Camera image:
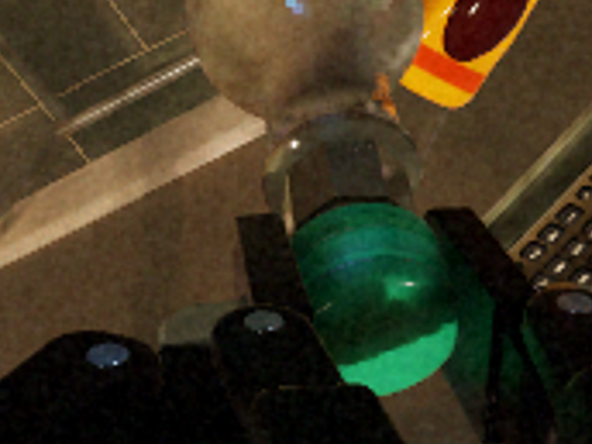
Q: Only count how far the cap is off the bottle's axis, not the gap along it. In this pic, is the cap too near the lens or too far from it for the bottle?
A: Too far
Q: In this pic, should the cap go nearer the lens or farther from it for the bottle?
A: Nearer
